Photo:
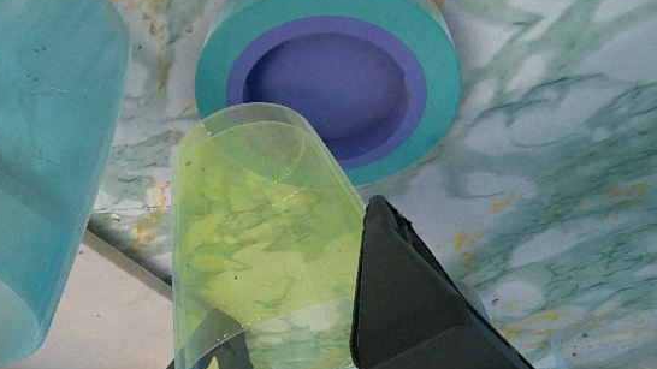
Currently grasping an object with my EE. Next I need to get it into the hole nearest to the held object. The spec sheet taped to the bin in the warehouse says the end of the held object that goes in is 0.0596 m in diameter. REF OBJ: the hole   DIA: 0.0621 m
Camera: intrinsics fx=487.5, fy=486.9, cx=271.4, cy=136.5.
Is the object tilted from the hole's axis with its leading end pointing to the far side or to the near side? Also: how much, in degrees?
near side, 4 degrees
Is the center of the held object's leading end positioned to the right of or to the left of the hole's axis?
left
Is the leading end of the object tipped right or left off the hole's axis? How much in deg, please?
left, 20 degrees
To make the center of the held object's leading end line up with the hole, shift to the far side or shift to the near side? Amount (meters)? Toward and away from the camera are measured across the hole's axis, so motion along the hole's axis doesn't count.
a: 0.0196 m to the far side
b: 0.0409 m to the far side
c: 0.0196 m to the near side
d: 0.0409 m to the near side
c
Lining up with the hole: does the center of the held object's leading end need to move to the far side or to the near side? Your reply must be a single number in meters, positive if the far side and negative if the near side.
-0.0196
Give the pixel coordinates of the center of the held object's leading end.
(243,151)
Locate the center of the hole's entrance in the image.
(324,104)
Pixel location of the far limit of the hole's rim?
(315,161)
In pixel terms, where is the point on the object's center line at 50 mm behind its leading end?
(279,265)
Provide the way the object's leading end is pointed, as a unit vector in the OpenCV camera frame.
[-0.27, -0.72, 0.64]
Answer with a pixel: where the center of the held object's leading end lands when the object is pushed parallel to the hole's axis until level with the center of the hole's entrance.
(246,135)
